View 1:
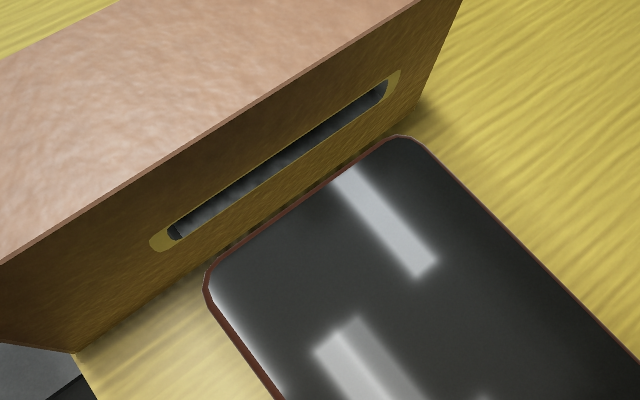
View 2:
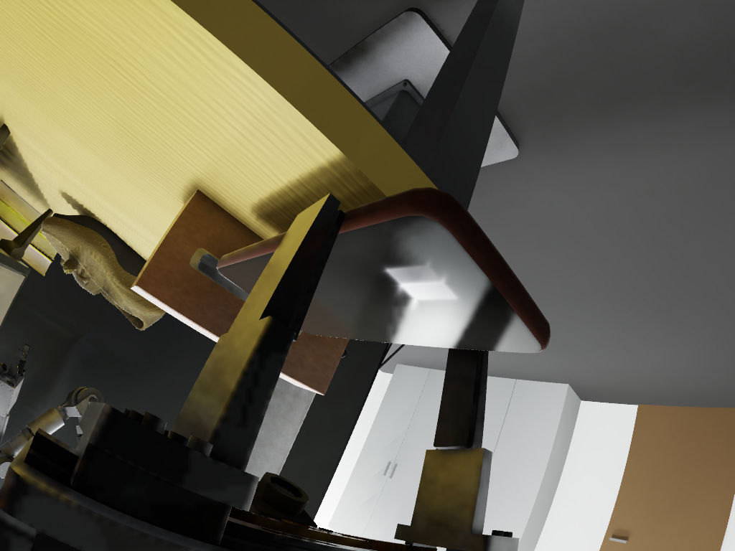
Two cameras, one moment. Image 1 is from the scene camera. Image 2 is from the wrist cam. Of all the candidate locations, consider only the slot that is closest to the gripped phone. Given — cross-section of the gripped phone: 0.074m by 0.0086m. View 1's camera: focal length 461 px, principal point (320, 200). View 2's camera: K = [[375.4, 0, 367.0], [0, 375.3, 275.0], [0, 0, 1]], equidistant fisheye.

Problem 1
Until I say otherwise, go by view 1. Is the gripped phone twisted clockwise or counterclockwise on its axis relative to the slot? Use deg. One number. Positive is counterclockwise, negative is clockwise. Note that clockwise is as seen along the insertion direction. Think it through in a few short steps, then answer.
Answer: Across its leading end, its midline runs from (202, 270) to (390, 135)
Matched to the slot, that would run from (202, 271) to (391, 133)
So it's rolled about 2° clockwise
So: -2
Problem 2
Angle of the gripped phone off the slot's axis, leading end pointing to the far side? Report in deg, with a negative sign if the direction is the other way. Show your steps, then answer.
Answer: If it were straight, the gripped phone would be seen about 73° from end-on
It's seen about 73° from end-on
Its tail end leans 73 - 73 = 0°
So: 0
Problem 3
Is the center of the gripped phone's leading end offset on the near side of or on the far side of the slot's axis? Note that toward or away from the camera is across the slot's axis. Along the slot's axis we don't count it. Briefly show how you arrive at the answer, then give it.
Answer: View 1: leading end at (304, 197), slot at (287, 156)
View 2: leading end at (264, 298), slot at (251, 294)
Let g be the gap along the axis, d the offset away from view 1's camera, and s the offset to the right in view 1
s ≈ -3.9 mm
In view 1 it looks 11.4 mm out along the axis: 0.93 g + 0.37 d + 0.01 s = 11.4
In view 2 it looks 2.8 mm across the axis (down is positive): -0.95 d - 0.31 s = 2.8
Solving: g = 13.0 mm, d = -1.7 mm
So: Near side
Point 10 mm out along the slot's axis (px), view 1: (309, 181)
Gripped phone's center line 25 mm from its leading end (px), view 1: (364, 267)
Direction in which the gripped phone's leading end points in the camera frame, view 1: [-0.64, -0.73, 0.26]
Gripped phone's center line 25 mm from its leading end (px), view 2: (283, 297)
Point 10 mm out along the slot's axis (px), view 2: (257, 293)
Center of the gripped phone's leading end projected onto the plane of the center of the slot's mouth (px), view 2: (256, 298)
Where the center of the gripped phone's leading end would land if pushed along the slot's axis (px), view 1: (275, 164)
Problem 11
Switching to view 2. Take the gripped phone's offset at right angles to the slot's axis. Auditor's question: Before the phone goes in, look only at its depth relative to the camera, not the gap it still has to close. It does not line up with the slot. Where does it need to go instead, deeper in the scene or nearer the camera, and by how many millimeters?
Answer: Nearer the camera, 3.3 mm
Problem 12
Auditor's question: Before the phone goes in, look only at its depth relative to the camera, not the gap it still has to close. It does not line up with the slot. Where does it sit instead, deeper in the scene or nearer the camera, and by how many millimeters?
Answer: Deeper in the scene, 3.3 mm
